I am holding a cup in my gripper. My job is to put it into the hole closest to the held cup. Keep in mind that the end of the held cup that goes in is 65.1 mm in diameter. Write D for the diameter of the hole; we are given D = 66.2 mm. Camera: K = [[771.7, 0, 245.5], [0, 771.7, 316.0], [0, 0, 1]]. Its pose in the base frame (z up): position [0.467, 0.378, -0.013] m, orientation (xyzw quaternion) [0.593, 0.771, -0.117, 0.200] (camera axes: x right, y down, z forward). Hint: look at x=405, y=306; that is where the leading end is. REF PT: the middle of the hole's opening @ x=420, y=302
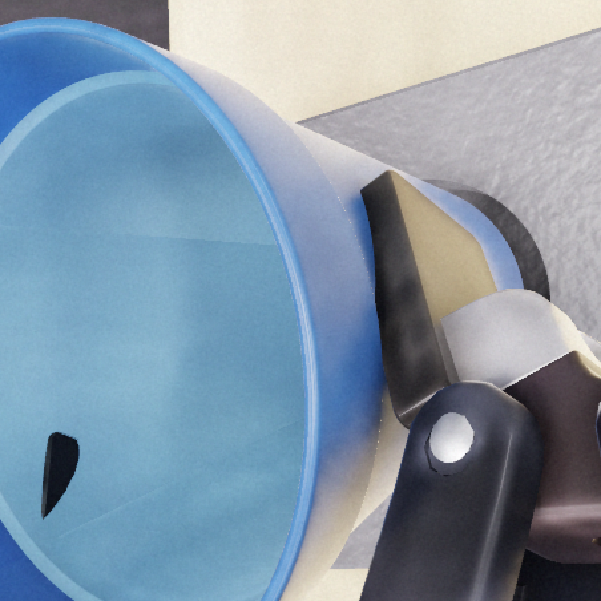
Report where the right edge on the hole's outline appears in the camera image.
x=551, y=305
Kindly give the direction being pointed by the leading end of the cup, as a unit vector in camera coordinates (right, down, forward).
[0.57, -0.08, 0.82]
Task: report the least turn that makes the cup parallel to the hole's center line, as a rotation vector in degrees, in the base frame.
[-8, -3, 0]
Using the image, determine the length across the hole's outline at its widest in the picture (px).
245 px
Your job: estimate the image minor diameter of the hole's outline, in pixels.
242 px
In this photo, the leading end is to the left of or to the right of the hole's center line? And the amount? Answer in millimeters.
Right, 1 mm
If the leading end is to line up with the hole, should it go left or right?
Left
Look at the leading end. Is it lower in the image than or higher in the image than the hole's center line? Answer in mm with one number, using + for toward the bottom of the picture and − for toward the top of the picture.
0
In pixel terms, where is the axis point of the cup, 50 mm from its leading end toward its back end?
x=302, y=323
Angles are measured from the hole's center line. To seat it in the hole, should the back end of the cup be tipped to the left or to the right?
right
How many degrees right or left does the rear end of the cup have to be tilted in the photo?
8° right.
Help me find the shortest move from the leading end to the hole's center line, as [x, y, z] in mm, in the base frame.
[0.0, -0.9, 0.0]
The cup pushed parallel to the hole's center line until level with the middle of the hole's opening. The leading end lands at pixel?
x=423, y=303
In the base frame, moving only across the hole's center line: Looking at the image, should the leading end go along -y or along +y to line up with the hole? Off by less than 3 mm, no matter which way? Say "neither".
neither
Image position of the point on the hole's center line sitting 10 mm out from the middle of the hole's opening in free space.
x=410, y=304
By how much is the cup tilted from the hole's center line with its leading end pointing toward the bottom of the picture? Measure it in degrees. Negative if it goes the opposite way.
-1
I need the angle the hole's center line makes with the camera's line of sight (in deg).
14°
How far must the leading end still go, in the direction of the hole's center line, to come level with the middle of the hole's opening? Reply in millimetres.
Can't tell exactly from nearly end-on: roughly 11 to 34 mm. A side view would settle it.
